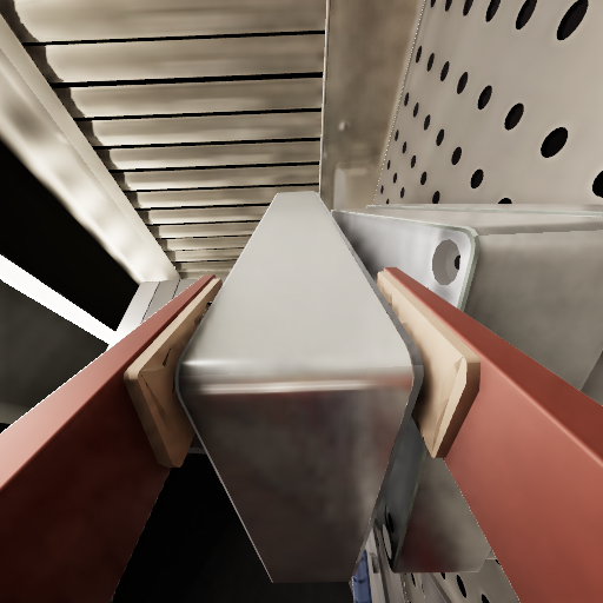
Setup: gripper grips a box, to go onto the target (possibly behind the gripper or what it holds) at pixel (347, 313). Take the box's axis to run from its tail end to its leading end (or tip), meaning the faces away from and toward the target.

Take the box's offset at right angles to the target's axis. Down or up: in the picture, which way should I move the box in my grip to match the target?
up
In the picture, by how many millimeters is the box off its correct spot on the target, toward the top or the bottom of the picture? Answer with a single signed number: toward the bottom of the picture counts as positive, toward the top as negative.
+2.6 mm
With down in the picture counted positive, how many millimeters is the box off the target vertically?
2.6 mm
